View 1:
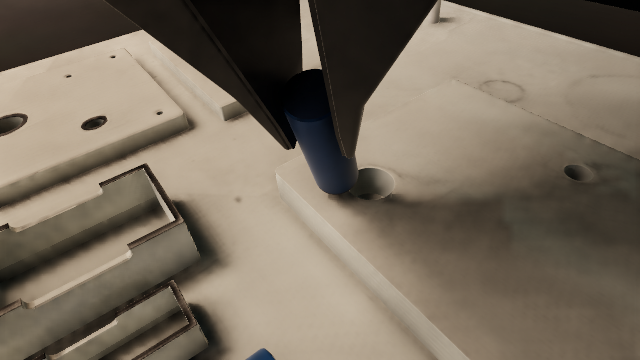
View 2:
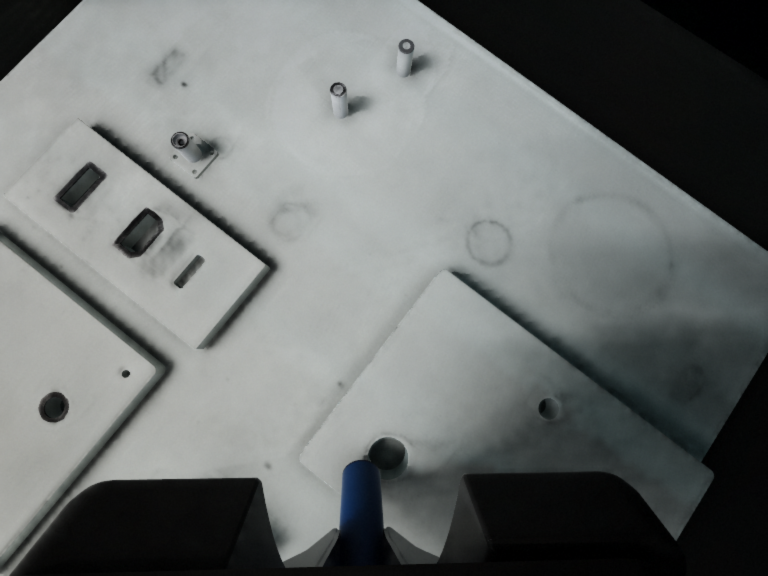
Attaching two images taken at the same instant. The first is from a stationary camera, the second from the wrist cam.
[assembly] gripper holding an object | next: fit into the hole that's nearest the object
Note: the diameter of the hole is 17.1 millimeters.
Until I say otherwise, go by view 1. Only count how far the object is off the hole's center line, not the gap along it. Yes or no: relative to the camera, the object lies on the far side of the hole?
No

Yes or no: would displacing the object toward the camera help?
No

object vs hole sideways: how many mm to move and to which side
12.1 mm, right

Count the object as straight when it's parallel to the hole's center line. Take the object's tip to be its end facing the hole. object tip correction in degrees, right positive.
-4

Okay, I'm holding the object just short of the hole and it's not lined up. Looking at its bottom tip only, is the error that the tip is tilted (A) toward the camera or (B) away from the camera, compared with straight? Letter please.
B

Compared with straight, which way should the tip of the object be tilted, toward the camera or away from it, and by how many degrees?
Toward the camera, 24°

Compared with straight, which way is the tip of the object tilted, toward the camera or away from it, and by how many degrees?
Away from the camera, 24°
